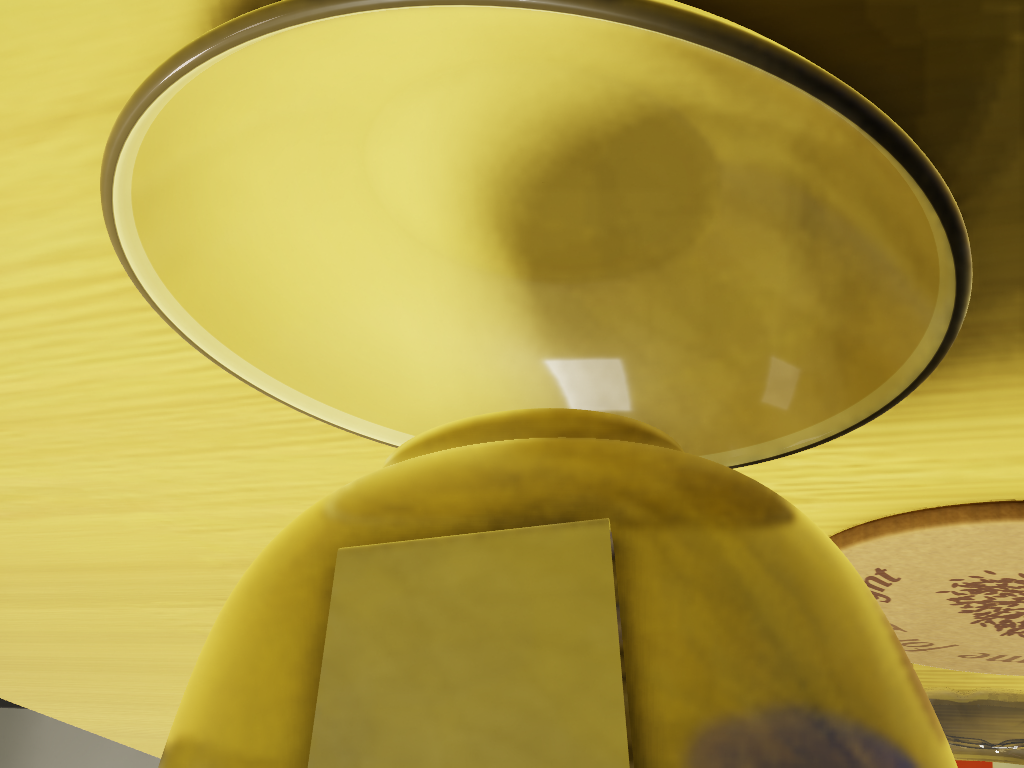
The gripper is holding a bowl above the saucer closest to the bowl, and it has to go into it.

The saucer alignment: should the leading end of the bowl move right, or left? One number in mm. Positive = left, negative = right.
3.5
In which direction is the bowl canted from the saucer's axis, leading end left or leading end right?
left
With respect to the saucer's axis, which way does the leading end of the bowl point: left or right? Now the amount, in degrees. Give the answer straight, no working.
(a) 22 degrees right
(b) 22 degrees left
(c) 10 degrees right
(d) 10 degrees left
d
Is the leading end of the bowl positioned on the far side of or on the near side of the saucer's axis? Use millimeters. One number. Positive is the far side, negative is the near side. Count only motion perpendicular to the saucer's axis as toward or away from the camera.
3.1
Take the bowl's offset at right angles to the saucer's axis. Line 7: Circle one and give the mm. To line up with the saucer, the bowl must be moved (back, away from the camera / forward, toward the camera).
Forward, toward the camera, 3.1 mm
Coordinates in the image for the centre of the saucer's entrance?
(525, 307)
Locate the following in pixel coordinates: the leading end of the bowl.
(533, 476)
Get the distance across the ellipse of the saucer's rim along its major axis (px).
831
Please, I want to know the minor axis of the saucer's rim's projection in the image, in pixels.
450
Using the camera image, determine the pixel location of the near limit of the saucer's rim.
(561, 16)
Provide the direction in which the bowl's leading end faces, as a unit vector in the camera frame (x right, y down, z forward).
[-0.04, -0.88, 0.47]
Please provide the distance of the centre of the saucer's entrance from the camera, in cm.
13.9 cm
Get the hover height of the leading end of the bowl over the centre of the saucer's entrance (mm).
19.1
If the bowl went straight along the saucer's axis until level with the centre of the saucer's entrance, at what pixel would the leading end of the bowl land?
(554, 325)
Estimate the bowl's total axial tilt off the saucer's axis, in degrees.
10
